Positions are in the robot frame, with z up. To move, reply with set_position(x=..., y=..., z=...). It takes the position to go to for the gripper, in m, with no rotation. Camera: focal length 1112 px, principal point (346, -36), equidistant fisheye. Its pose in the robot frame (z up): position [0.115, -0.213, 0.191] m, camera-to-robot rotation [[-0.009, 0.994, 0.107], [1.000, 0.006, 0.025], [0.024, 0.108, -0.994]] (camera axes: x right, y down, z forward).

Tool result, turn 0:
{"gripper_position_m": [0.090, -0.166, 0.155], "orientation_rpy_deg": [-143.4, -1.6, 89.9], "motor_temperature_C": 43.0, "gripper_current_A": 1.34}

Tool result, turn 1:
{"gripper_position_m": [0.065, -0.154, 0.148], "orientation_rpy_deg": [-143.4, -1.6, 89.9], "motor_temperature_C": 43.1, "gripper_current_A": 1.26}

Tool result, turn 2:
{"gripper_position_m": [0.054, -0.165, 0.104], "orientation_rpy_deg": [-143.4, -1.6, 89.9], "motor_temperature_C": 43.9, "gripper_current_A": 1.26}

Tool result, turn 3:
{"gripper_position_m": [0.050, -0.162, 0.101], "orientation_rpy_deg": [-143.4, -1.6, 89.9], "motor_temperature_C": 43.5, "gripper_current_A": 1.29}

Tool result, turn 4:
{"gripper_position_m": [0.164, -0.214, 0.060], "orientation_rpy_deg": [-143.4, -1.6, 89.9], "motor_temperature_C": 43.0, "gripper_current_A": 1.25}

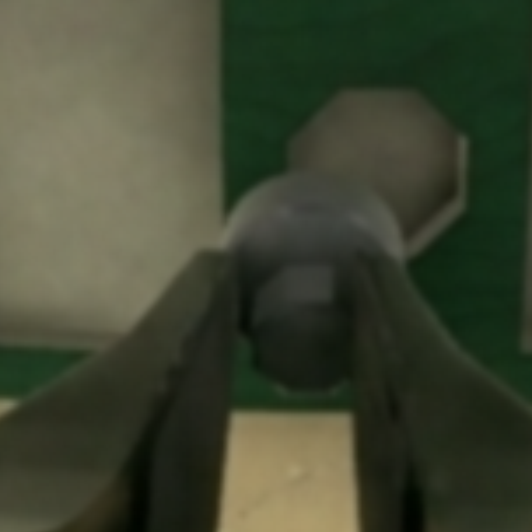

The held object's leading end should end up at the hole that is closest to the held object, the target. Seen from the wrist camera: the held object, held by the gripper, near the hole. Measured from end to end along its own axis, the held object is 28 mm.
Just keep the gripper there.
set_position(x=0.164, y=-0.214, z=0.060)
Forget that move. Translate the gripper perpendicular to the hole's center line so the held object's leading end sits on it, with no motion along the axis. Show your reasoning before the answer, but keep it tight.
Now at [0.164, -0.214, 0.060]
Move by [-0.004, 0.011, 0.000]
x: 0.164 - 0.004 = 0.160
y: -0.214 + 0.011 = -0.203
z: 0.060 + 0.000 = 0.060
Answer: set_position(x=0.160, y=-0.203, z=0.060)
